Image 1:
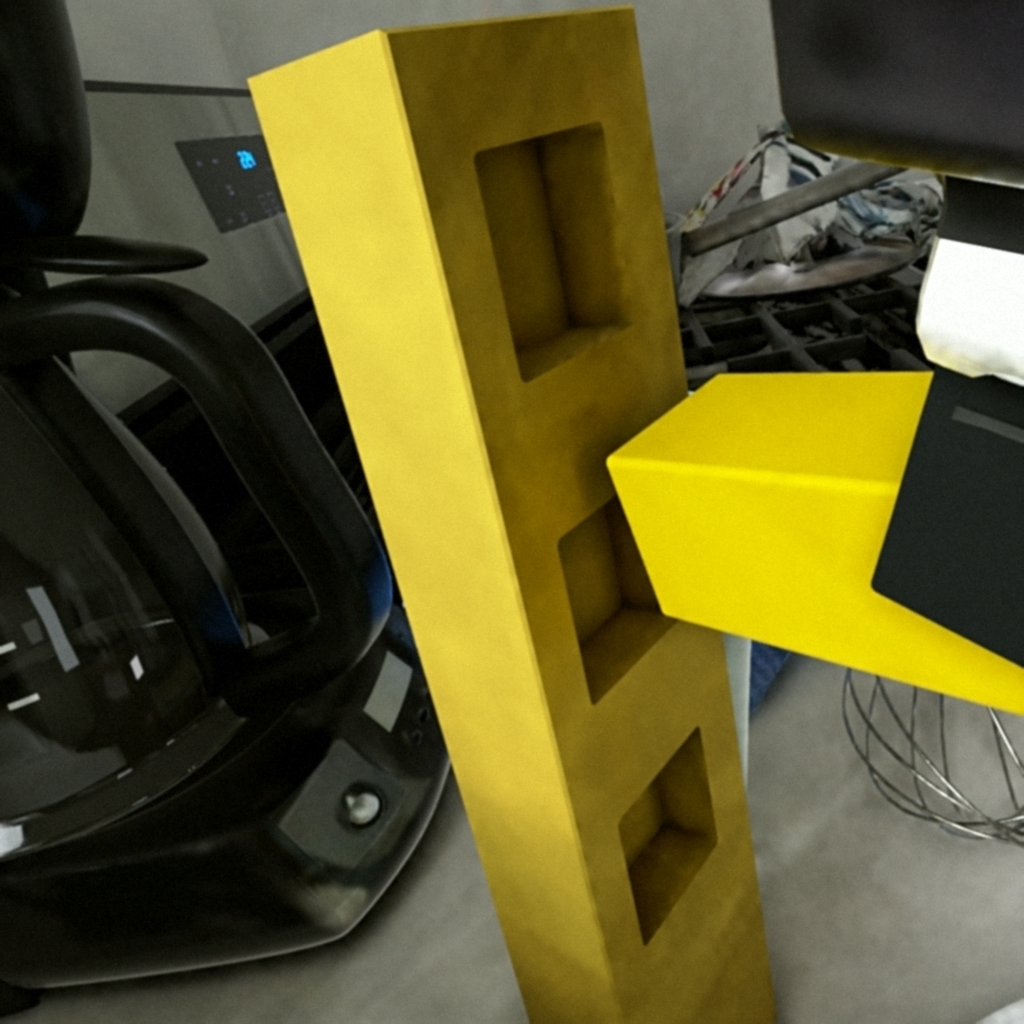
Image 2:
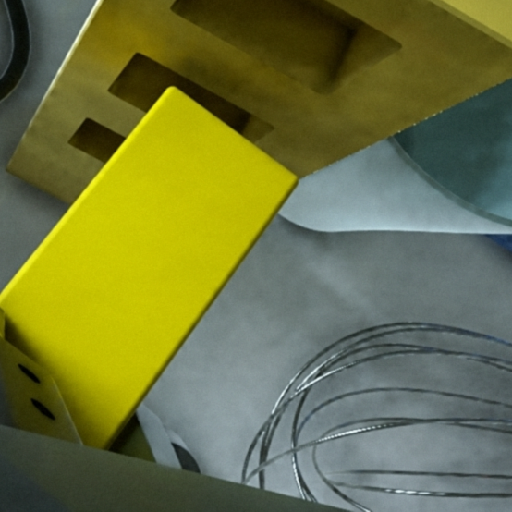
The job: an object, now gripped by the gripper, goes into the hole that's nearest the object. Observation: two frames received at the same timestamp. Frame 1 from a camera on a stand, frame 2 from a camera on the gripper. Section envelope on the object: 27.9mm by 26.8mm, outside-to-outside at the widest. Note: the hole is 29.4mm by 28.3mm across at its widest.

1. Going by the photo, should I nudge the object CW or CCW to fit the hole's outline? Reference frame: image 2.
Nudge it 8.1° CW.

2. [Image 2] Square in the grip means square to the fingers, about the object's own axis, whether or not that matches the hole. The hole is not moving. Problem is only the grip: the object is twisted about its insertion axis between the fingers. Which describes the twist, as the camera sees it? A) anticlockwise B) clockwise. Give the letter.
A

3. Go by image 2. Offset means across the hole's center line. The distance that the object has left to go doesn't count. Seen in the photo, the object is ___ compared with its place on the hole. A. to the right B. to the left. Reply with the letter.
A

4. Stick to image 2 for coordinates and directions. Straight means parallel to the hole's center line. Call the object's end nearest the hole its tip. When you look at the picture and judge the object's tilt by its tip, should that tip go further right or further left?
The tip should go further left.

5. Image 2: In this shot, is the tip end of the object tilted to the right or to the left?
It's tilted to the right.

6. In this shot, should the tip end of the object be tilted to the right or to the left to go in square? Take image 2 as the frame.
It should be tilted to the left.

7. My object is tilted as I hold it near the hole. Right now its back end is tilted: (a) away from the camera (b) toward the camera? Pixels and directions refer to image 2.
b

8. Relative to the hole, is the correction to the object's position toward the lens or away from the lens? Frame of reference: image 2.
Away from the lens

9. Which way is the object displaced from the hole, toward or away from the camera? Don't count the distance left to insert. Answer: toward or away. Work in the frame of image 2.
toward

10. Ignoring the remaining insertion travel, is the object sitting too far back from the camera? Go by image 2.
No.
